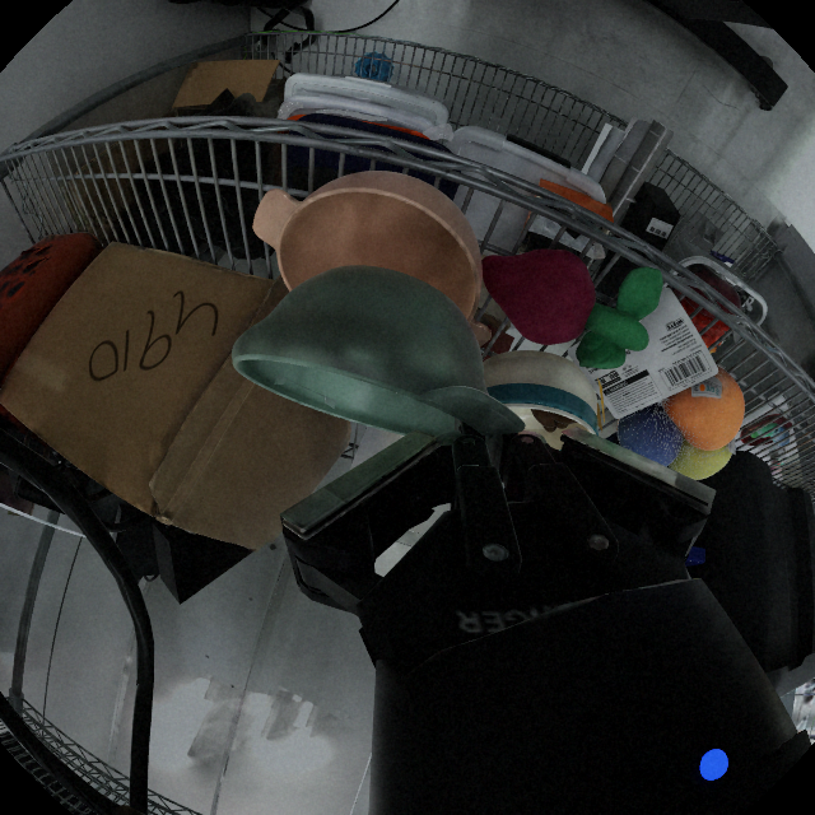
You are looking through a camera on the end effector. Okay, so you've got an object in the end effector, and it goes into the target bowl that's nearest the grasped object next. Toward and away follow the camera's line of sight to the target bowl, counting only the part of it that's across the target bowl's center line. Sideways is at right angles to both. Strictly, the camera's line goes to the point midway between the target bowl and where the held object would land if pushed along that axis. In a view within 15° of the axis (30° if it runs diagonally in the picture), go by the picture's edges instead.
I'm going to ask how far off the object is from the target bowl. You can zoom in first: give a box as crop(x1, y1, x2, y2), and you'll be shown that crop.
crop(160, 40, 590, 470)
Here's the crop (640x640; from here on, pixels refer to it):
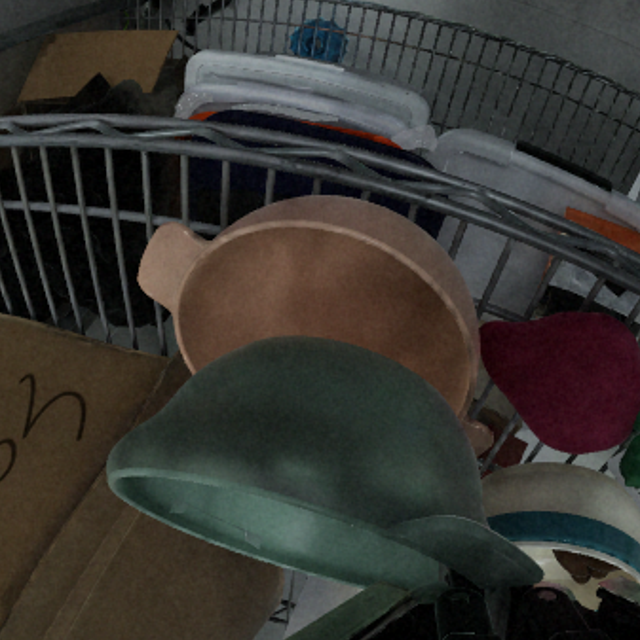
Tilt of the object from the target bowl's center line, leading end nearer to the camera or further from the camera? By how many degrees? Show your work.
If it were straight, the object would be seen about 48° from end-on
It's seen about 66° from end-on
Its tail end leans 66 - 48 = 18° further from the camera, so its leading end points nearer to the camera
Final answer: nearer, 18 degrees
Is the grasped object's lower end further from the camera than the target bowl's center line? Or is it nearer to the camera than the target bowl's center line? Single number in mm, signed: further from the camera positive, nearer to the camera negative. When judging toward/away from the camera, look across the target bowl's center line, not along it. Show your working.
Leading end at [341, 402], target bowl at [315, 362]
Gap along the axis ≈ 26.0 mm
Pushed straight in, it lands at [362, 352]
Its miss has a component of 27.8 px nearer to the camera
Scale that way ≈ 1.93 px/mm
Offset = 27.8 / 1.93 = 14.4 mm
Final answer: -14.4
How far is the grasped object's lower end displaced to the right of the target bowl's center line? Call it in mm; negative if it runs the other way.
14.1
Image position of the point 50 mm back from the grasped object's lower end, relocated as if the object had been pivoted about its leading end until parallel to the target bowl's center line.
[291, 528]
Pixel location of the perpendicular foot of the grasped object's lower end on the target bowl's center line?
[292, 410]
